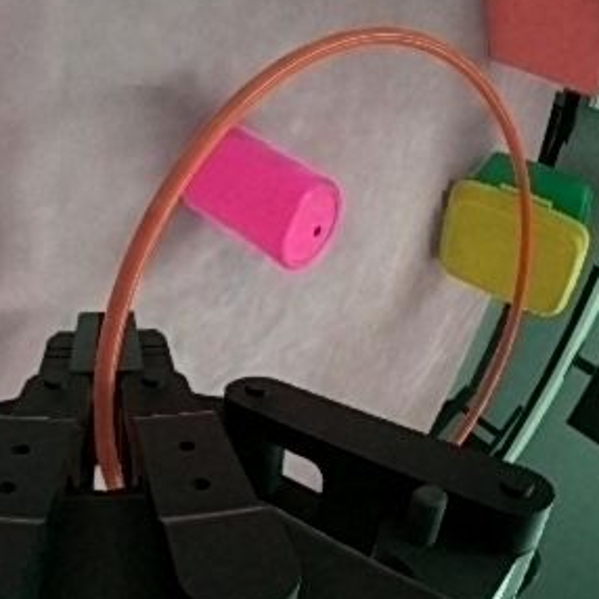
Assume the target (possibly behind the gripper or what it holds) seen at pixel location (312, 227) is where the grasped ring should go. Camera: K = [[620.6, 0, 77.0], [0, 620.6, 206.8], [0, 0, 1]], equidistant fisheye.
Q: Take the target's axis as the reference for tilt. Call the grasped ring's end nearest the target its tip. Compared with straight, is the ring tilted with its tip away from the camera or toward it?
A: It's tilted with its tip away from the camera.

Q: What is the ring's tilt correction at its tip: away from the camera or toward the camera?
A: The tip needs 18° toward the camera.

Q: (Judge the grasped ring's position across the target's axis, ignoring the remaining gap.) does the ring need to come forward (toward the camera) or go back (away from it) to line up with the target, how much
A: back, 5 mm

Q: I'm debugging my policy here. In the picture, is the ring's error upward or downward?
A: Downward

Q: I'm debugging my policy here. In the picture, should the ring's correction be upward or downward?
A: Upward

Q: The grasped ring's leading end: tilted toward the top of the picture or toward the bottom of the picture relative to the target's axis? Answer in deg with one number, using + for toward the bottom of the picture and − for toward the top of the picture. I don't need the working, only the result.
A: +5
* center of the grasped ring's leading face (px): x=368, y=334
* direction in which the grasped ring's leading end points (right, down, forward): [-0.33, -0.20, 0.92]
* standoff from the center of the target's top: 33 mm
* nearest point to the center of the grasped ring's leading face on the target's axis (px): x=408, y=280
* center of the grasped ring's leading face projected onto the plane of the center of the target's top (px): x=274, y=274
